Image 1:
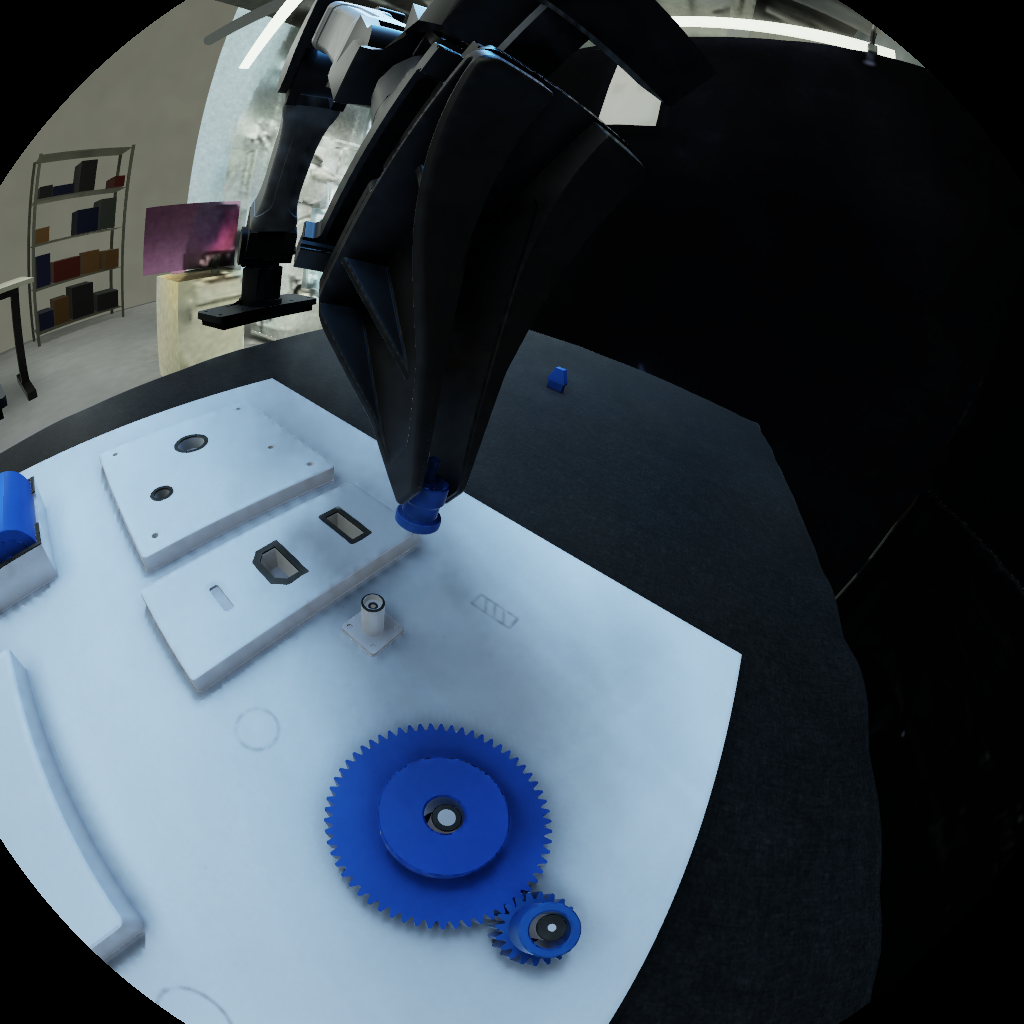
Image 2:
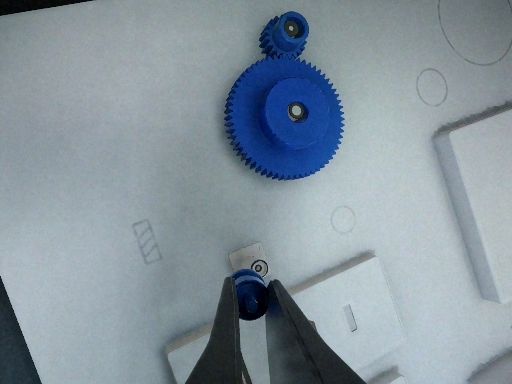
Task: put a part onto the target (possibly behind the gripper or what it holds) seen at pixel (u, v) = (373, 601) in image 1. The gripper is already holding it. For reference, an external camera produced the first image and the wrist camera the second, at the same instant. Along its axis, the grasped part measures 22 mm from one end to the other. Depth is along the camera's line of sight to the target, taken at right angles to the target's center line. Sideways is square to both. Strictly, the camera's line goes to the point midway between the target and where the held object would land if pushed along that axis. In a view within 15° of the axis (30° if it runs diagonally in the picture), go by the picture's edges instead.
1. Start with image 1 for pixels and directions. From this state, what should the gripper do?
Swing the part's tail end 7.0 degrees left and 7.5 degrees to the near side, pivoting on its leading end. Shift the part 12 mm left and 9 mm to the near side. Then guide it straight on.
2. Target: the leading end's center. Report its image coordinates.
x=416, y=521
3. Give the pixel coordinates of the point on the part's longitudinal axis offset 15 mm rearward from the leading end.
x=428, y=480
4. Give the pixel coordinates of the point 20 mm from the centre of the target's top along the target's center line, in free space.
x=374, y=560
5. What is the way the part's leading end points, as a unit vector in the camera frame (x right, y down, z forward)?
[-0.34, 0.84, 0.43]
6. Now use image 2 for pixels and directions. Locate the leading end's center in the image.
x=245, y=288
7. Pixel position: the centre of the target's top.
x=259, y=268
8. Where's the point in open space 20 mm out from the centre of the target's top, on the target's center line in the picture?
x=275, y=276
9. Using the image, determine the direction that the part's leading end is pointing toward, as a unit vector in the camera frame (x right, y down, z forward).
[-0.13, 0.00, 0.99]
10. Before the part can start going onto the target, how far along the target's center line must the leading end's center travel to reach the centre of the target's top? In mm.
30 mm
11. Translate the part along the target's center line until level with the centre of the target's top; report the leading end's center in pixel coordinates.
x=227, y=274
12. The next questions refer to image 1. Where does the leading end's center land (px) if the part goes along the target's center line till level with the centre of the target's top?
x=408, y=585
